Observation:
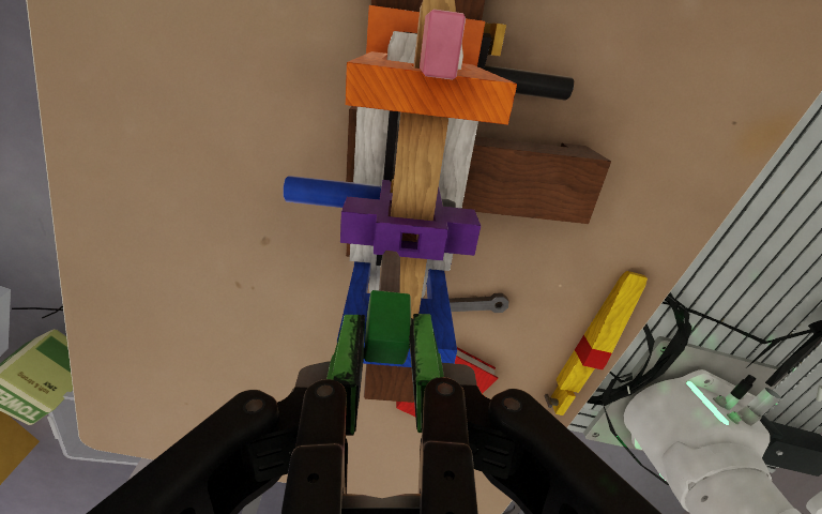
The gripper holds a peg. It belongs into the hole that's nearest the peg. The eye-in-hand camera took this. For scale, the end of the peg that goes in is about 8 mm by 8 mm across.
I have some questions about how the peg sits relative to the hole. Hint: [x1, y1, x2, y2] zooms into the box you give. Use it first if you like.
[330, 190, 450, 310]
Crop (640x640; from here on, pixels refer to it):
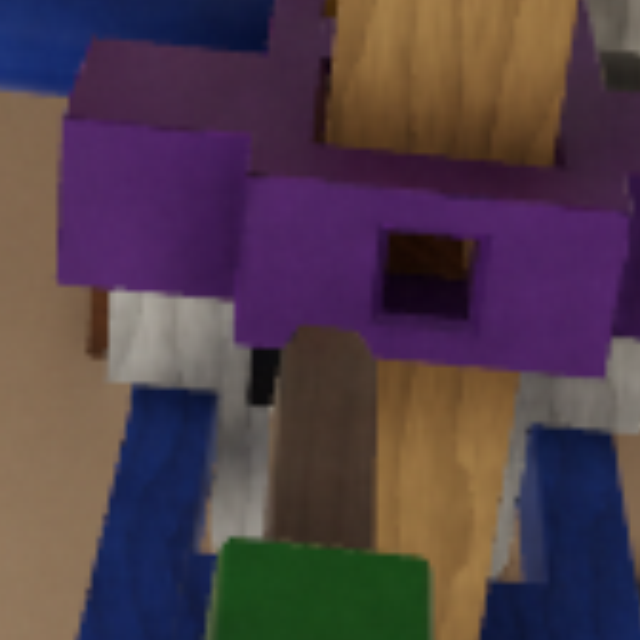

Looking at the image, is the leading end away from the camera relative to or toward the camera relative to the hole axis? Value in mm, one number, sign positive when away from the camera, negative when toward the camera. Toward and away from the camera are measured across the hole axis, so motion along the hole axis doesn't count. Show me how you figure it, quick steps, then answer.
Leading end at (325, 346), hole at (429, 280)
Gap along the axis ≈ 18.8 mm
Pushed straight in, it lands at (332, 250)
Its miss has a component of 27.1 px toward the camera
Scale that way ≈ 9.59 px/mm
Offset = 27.1 / 9.59 = 2.8 mm
=> -2.8

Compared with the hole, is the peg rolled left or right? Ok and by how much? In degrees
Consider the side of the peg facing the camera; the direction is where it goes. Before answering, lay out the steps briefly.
Across its leading end, its midline runs from (290, 342) to (359, 350)
Matched to the hole, that would run from (290, 344) to (359, 349)
So it's rolled about 3° right
=> right, 3°

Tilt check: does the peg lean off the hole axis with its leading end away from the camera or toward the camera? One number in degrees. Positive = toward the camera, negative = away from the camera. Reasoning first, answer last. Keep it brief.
Leading end at (325, 346)
30 mm back along its center line: (314, 622)
If it were straight, that would be at (310, 543)
The difference has a component of 87.1 px away from the camera
At about 11.1 px/mm, that's 87.1 / 11.1 = 7.8 mm
Its back end leans asin(7.8 / 30) = 15° that way, so its leading end points toward the camera
=> 15

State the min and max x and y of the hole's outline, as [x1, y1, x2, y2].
[375, 230, 485, 328]

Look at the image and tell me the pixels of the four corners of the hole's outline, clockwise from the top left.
(385, 230), (485, 240), (473, 328), (375, 319)

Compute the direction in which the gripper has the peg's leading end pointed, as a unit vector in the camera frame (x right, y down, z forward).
[-0.01, -0.70, 0.72]

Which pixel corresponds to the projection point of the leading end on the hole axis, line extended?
(431, 378)

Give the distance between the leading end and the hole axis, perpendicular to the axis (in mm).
9.6 mm
